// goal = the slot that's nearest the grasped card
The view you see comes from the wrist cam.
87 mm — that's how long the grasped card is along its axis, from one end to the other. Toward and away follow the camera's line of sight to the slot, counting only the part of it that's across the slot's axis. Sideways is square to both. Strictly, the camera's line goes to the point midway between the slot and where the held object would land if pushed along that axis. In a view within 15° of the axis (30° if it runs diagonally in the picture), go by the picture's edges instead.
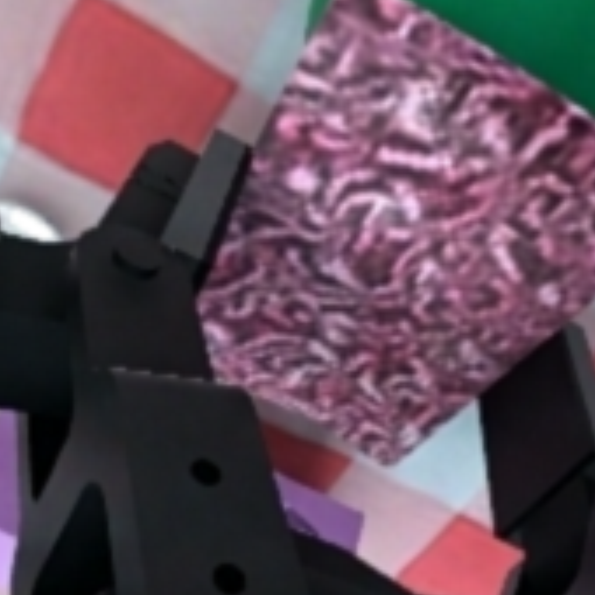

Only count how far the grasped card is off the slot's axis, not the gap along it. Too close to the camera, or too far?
Too close.
